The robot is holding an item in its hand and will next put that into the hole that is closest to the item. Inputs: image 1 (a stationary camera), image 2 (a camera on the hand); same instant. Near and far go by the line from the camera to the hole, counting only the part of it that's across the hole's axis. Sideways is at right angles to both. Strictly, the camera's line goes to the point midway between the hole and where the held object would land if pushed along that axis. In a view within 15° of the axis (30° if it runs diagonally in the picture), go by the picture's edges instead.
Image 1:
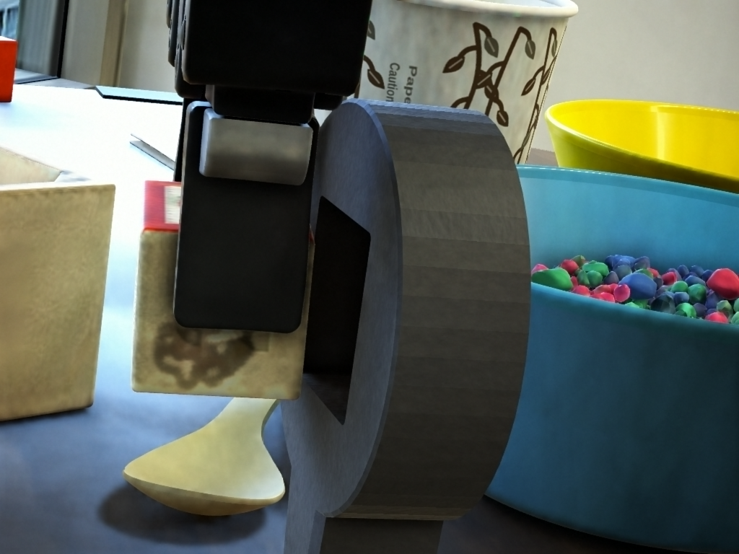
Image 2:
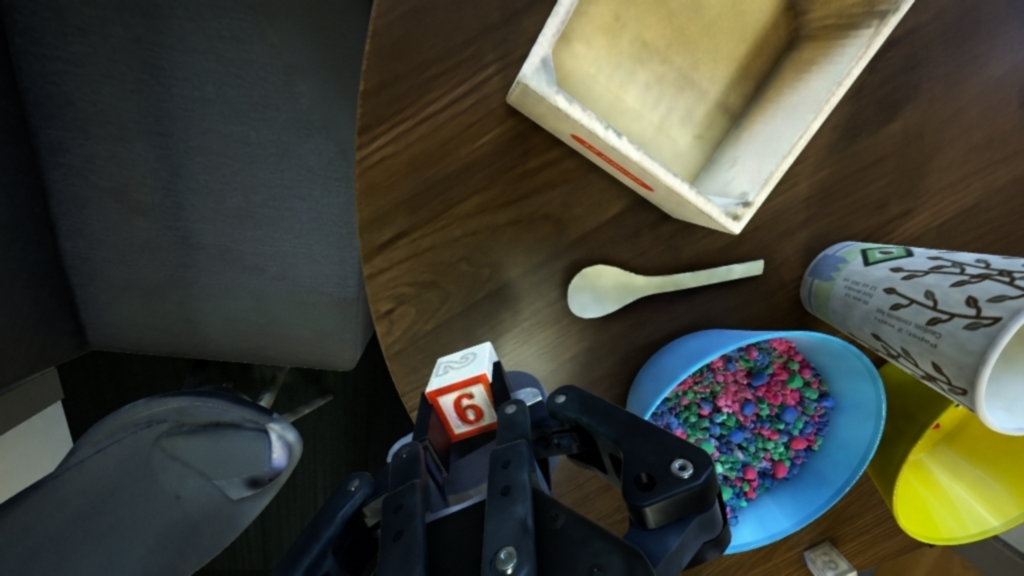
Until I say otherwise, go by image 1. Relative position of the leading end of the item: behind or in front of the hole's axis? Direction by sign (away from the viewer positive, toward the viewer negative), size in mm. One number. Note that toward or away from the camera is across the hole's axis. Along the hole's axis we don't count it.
4.7

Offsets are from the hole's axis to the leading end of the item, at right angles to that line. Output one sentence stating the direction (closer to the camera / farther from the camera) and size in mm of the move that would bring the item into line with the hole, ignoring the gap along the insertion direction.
Move it 4.7 mm closer to the camera.

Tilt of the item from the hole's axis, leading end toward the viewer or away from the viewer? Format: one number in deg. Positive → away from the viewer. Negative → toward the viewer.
-9.9

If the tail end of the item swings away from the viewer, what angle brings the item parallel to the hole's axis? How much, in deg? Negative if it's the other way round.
-9.9

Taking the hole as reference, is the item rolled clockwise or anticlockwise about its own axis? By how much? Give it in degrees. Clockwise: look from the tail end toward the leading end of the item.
6.7 degrees clockwise

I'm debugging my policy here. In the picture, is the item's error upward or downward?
Upward

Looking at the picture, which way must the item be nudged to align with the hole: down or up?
Down
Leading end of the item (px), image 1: x=302, y=292
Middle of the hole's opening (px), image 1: x=331, y=306
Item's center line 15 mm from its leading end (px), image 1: x=218, y=288
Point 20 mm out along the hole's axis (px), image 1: x=222, y=299
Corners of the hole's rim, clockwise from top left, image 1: x=320, y=191, x=371, y=234, x=343, y=430, x=296, y=370
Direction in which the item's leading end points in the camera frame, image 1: [0.99, 0.06, 0.13]
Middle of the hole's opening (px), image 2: x=478, y=423
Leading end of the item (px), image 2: x=483, y=413
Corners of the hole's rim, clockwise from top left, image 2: x=451, y=416, x=503, y=387, x=511, y=430, x=449, y=465
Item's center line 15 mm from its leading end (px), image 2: x=471, y=389
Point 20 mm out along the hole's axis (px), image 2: x=457, y=395
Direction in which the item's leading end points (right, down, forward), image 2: [0.35, 0.89, 0.30]
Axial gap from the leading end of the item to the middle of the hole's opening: 4.4 mm
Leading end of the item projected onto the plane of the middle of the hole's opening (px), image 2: x=487, y=419
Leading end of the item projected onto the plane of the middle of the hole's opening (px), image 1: x=325, y=294

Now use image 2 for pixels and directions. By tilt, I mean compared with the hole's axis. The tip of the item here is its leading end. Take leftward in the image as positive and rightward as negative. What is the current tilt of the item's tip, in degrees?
9.9°

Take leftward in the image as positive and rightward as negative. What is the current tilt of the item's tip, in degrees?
9.9°
